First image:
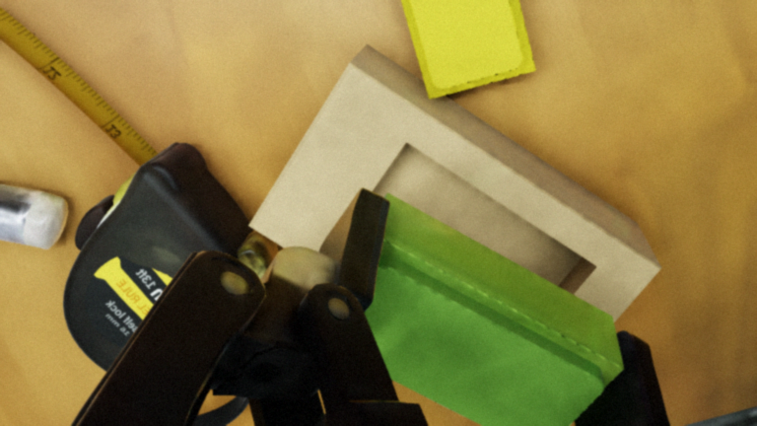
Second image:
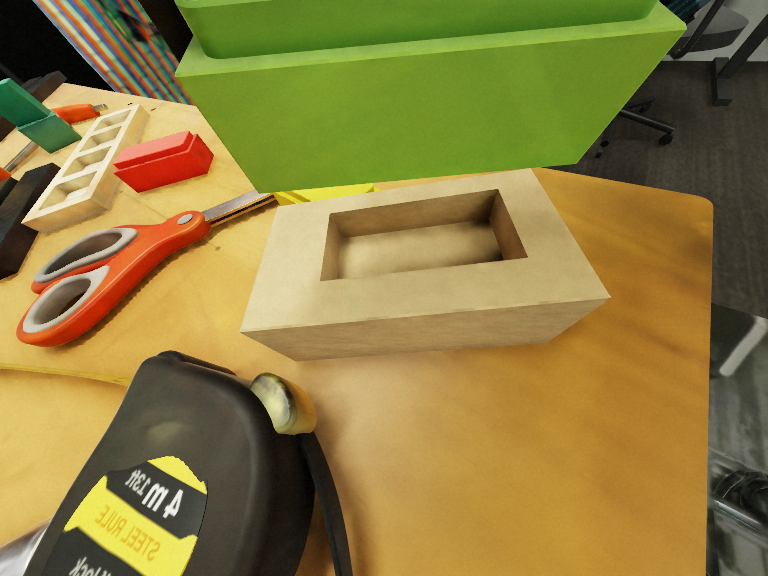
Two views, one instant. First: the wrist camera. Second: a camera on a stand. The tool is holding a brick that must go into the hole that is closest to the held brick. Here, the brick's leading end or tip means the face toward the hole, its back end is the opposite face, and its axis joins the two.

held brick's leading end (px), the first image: (466, 300)
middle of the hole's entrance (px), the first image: (469, 248)
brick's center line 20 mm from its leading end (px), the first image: (465, 353)
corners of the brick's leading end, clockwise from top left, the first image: (386, 191), (612, 315), (537, 395), (324, 285)
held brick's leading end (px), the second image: (408, 127)
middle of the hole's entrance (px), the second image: (414, 232)
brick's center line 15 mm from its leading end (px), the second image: (413, 35)
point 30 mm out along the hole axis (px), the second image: (409, 142)
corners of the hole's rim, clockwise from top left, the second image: (328, 213), (497, 188), (529, 257), (320, 281)
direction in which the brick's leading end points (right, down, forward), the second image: [0.04, 0.38, 0.92]
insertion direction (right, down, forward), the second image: [0.15, 0.51, 0.85]
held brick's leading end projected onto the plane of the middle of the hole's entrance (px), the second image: (413, 233)
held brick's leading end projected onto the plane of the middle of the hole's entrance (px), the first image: (468, 249)
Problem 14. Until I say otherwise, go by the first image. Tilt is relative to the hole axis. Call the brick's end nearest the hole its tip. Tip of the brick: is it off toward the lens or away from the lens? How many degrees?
Toward the lens, 11°
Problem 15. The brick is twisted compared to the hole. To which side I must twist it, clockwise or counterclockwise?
Clockwise
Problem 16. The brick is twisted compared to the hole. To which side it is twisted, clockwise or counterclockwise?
Counterclockwise
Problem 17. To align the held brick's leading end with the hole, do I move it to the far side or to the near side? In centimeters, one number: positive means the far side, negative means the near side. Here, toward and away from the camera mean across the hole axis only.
0.0
